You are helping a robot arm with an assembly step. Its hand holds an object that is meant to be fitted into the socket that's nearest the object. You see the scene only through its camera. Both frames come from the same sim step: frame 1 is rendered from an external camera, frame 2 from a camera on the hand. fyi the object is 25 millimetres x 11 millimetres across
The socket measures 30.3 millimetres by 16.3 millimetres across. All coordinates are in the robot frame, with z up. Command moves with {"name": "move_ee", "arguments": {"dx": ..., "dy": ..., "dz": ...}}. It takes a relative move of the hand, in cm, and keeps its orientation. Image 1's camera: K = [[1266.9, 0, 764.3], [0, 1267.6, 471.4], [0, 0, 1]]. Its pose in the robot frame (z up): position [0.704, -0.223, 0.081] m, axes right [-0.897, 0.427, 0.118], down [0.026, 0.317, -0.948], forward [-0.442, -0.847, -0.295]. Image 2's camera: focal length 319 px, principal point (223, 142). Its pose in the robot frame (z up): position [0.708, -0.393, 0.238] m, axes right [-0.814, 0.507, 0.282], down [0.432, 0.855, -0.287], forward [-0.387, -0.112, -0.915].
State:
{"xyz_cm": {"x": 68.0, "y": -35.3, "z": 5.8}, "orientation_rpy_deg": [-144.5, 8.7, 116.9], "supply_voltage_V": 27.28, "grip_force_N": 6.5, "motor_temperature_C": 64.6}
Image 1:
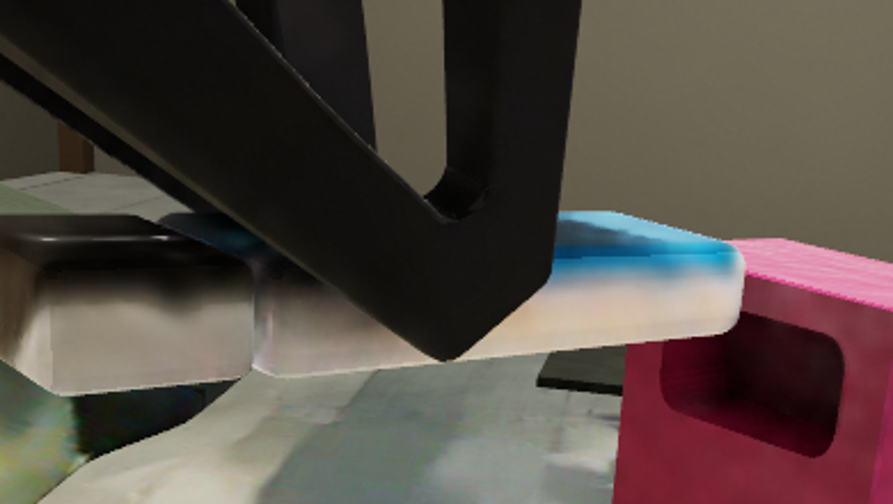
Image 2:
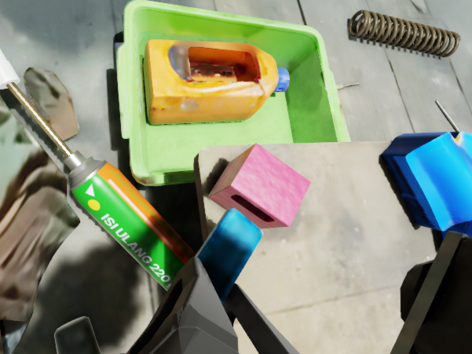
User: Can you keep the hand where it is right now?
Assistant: {"name": "move_ee", "arguments": {"dx": 0.0, "dy": 0.0, "dz": 0.0}}
